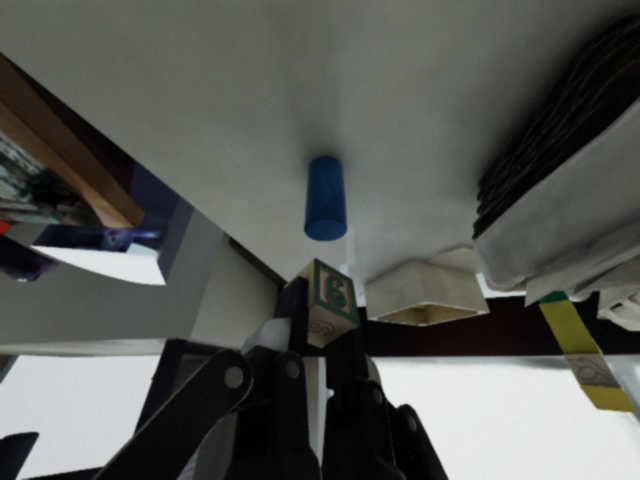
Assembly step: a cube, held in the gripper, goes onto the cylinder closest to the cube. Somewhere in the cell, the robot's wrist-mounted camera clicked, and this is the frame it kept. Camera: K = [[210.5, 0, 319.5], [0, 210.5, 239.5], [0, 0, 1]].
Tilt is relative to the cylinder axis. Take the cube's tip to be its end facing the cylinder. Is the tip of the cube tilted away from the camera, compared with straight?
Yes

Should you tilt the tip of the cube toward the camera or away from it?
toward

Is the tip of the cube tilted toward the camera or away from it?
away

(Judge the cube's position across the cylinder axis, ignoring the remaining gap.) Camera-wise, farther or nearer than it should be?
Farther

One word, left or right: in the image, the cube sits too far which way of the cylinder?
left
